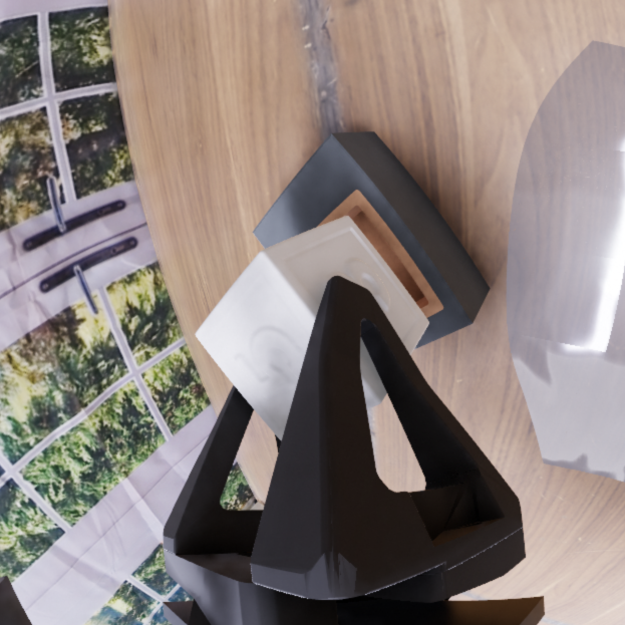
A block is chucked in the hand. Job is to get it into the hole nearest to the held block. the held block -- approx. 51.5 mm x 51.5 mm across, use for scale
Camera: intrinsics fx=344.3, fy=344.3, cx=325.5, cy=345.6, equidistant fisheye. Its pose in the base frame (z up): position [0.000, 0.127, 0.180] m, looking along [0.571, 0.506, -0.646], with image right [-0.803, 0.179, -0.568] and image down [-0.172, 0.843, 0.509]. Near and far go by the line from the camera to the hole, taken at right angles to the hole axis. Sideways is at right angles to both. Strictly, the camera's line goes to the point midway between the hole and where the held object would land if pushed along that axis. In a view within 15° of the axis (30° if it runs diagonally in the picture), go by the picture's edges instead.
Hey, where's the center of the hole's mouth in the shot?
[355, 281]
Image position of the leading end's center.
[346, 300]
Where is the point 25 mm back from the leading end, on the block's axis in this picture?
[315, 326]
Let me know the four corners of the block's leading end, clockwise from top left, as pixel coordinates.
[276, 283], [349, 213], [431, 322], [344, 369]
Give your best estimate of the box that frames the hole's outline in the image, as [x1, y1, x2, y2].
[293, 203, 430, 344]
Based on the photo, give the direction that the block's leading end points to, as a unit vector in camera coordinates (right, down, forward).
[0.49, -0.48, 0.73]
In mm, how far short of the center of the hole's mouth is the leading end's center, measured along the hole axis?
31.3 mm
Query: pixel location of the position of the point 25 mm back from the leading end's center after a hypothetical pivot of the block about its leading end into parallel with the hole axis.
[310, 329]
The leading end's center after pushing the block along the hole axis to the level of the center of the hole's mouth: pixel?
[380, 273]
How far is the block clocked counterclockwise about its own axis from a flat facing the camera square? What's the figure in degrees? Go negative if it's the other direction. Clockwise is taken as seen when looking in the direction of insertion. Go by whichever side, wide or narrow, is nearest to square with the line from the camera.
-3
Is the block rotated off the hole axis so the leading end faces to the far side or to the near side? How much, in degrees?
6 degrees to the far side
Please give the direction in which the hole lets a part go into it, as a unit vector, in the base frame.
[0.00, 0.00, -1.00]
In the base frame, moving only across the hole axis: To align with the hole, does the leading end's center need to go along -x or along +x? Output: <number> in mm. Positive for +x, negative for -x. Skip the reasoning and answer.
+15.2
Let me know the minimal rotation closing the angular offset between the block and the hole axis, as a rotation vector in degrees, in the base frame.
[-3, 6, 0]
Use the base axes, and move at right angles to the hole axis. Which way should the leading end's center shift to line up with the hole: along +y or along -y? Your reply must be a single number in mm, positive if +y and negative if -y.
+5.3
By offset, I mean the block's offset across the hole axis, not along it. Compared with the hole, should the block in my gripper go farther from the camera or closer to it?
It should go farther from the camera.
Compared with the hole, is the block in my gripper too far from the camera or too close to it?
It's too close to the camera.
